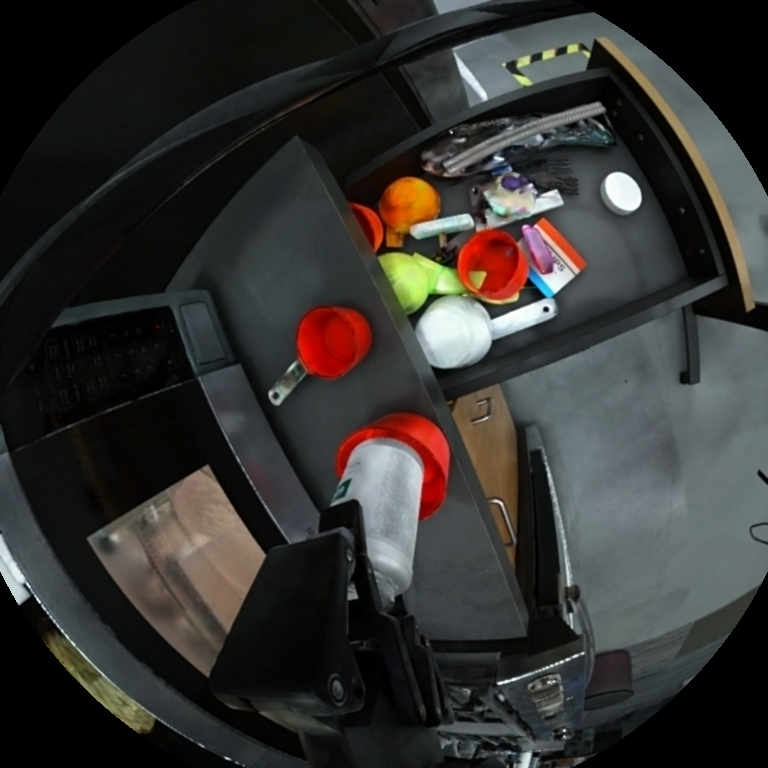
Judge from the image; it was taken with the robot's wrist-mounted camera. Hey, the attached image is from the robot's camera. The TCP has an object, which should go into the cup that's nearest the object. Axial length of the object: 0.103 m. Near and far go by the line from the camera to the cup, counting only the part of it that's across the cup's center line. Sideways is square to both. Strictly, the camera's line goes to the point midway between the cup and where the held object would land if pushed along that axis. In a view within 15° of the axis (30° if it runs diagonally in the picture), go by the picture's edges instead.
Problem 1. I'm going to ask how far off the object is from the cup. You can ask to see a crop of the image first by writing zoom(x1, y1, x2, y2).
zoom(200, 280, 540, 620)
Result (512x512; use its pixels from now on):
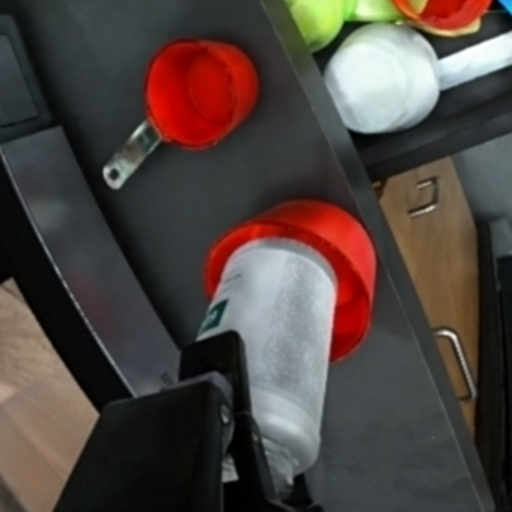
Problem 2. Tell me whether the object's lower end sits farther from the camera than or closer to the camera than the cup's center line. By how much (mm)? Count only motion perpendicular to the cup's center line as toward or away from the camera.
22.5 mm closer
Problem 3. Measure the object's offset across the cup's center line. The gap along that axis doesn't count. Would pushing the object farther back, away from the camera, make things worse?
No
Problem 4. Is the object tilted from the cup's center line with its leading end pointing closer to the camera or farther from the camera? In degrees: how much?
1° closer
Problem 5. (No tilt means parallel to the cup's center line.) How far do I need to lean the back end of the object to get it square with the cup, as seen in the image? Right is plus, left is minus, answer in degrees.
-14°
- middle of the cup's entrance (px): (281, 301)
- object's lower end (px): (281, 279)
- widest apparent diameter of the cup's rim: 168 px
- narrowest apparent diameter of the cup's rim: 128 px
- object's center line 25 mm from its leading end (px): (271, 316)
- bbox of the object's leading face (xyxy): [229, 235, 335, 316]
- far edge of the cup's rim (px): (248, 346)
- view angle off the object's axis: 42°
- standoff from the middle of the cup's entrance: 12.5 mm
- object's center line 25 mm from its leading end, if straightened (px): (259, 308)
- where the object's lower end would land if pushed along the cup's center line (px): (290, 266)
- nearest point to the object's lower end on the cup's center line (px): (272, 314)
